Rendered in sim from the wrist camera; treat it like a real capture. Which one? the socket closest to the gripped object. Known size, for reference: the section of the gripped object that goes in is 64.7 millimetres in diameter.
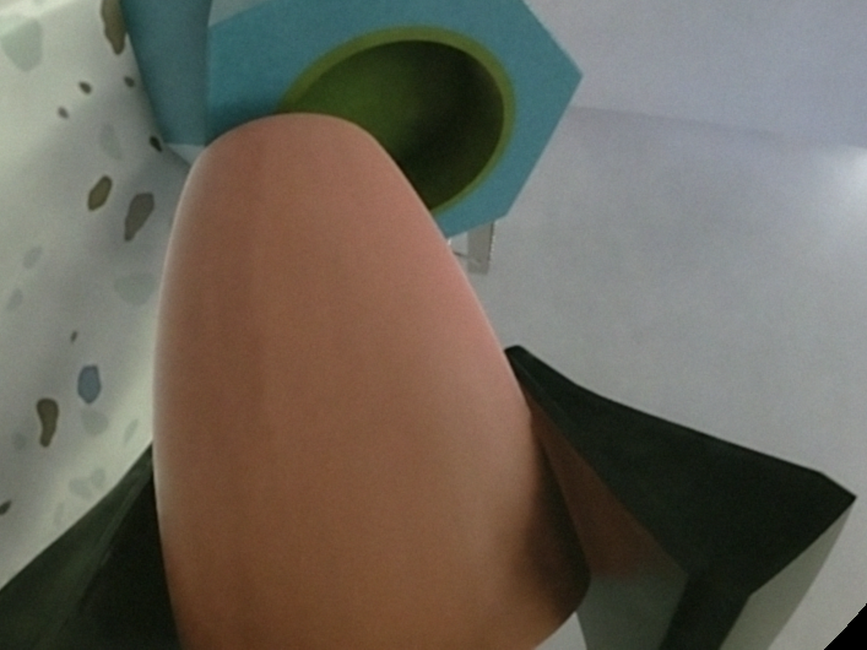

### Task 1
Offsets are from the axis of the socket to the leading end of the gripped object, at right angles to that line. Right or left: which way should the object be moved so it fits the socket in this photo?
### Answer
right
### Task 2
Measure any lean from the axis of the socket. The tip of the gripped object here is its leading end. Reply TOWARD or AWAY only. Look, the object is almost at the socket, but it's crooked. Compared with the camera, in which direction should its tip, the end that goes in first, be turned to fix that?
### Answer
AWAY
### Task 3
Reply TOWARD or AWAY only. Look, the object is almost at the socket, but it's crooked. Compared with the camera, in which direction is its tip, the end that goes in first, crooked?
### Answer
TOWARD
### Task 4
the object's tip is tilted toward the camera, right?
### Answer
yes
